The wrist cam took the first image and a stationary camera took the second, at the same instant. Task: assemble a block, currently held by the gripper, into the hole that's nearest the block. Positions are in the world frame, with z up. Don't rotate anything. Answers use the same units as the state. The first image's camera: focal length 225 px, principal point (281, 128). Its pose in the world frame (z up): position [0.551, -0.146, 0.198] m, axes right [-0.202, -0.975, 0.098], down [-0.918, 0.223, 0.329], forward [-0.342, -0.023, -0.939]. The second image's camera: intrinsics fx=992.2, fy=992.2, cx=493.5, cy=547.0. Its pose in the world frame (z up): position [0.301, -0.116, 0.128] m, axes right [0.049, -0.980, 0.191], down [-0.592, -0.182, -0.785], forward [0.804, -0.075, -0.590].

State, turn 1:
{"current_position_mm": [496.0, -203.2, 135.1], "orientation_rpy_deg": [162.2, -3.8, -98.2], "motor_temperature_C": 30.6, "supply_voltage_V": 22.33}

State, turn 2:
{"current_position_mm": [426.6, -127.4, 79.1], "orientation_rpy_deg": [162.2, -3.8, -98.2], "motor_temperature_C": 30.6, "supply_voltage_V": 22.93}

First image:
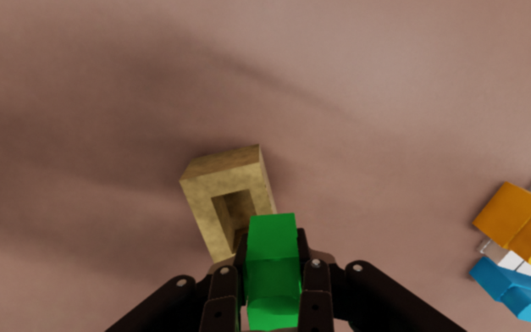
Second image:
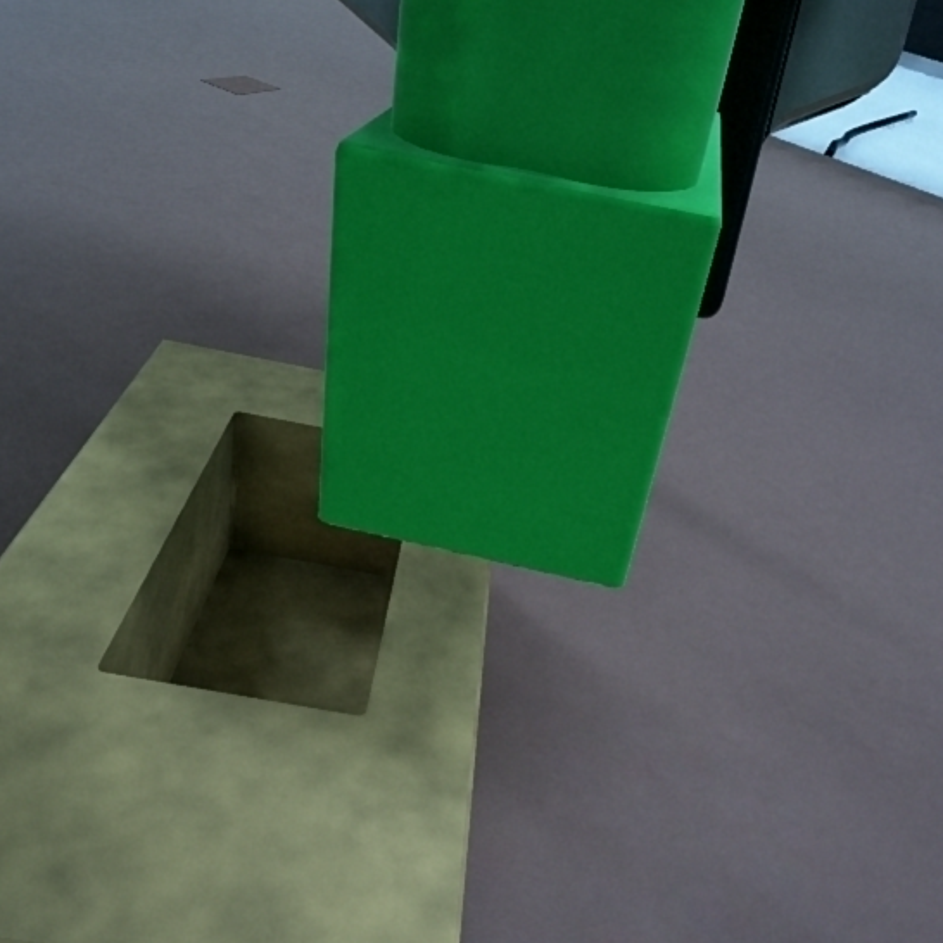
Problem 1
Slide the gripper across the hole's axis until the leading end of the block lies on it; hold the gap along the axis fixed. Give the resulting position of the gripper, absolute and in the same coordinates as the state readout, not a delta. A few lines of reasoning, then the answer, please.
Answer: Now at [426.6, -127.4, 79.1]
Move by [5.5, 28.1, 0.0]
x: 426.6 + 5.5 = 432.1
y: -127.4 + 28.1 = -99.3
z: 79.1 + 0.0 = 79.1
=> [432.1, -99.3, 79.1]

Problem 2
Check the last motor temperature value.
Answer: 30.6 C

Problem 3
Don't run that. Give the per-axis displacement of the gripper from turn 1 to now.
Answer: [-69.4, 75.8, -56.0]

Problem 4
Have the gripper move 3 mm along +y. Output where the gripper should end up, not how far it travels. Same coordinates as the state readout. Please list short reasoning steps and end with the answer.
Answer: Now at [426.6, -127.4, 79.1]
Move by [0.0, 3.0, 0.0]
x: 426.6 + 0.0 = 426.6
y: -127.4 + 3.0 = -124.4
z: 79.1 + 0.0 = 79.1
=> [426.6, -124.4, 79.1]
